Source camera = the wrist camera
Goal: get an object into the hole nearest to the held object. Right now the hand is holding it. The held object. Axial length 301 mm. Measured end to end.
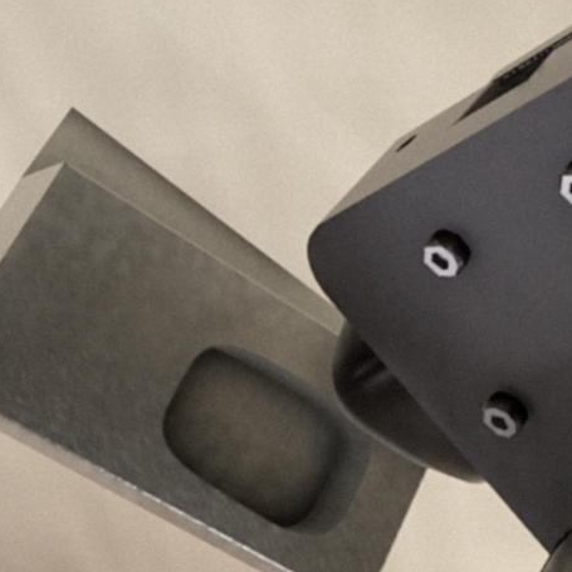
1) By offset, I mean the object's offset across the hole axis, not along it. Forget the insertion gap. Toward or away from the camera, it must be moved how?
Toward the camera
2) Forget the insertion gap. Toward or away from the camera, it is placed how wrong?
Too far away from the camera
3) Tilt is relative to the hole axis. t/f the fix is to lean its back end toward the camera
true
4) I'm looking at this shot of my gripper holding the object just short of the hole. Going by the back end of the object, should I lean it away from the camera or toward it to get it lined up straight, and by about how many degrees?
Toward the camera, 9°
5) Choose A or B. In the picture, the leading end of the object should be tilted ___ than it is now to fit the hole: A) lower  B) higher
B
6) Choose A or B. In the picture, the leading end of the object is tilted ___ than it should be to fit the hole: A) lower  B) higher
A
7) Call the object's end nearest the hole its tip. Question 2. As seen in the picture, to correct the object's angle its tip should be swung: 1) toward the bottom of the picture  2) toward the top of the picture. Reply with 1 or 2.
2
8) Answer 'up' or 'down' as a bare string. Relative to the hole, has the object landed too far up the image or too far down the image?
up
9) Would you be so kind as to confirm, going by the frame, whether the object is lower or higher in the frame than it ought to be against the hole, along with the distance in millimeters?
Higher, 7.1 mm
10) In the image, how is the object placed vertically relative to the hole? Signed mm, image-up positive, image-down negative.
+7.1 mm
